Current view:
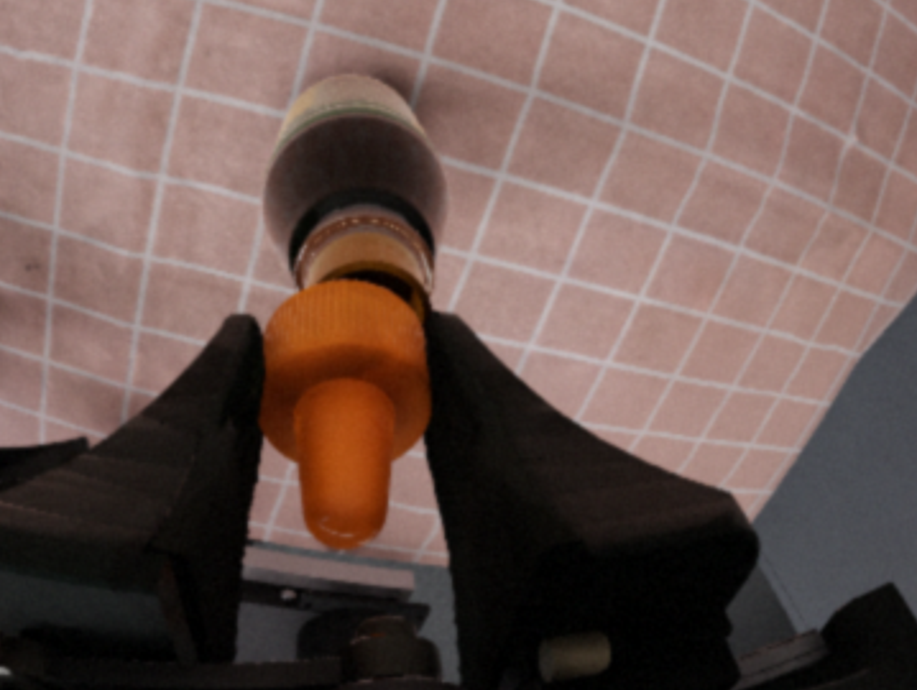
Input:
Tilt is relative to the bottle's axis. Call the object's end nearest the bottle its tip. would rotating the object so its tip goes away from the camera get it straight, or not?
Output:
yes

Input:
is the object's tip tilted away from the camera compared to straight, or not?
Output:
no

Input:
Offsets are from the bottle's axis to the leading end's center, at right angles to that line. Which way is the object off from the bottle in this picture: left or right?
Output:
left

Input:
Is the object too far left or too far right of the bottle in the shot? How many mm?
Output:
Left, 5 mm

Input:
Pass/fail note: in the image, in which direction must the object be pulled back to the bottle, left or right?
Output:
Right

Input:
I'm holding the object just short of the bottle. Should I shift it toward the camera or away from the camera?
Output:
I should shift it toward the camera.
